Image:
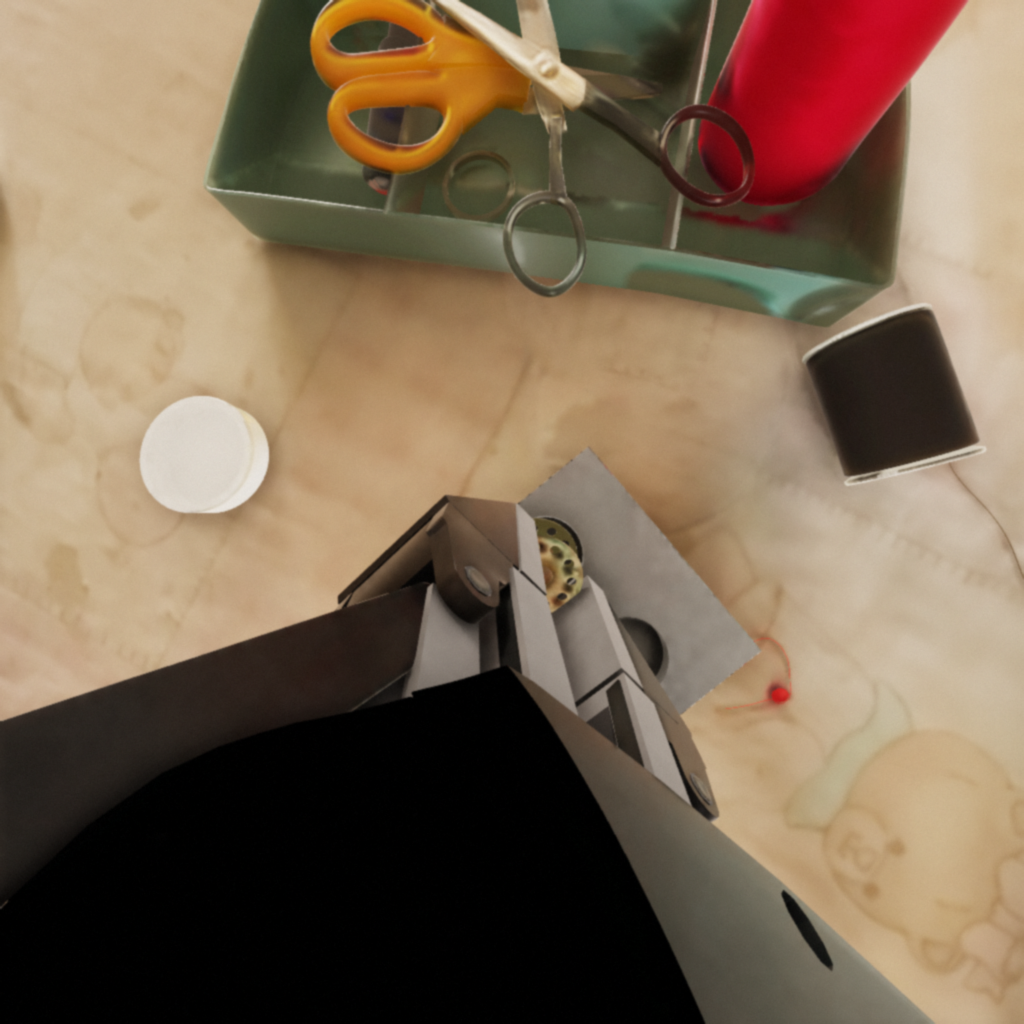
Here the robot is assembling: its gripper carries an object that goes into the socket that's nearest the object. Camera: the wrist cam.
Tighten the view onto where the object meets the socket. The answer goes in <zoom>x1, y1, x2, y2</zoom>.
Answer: <zoom>450, 460, 610, 620</zoom>
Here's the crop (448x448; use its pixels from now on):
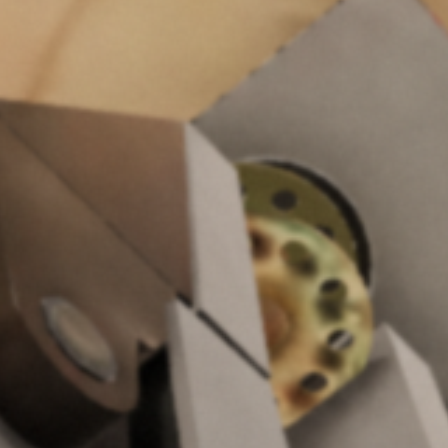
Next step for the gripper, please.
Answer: Swing the object's rear end 25° up in the image, pivoting on its leading end. Shift the object 2.0 mm right. Then push it straight in.
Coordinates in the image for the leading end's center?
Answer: x=245, y=266
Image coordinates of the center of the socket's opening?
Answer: x=269, y=263
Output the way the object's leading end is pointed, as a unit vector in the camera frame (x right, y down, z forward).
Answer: [0.05, -0.36, 0.93]
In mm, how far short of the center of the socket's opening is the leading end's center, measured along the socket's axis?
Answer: Can't tell exactly from nearly end-on: about 9 to 24 mm. A look from the side would settle it.
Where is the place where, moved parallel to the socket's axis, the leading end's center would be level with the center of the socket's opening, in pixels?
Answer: x=250, y=261
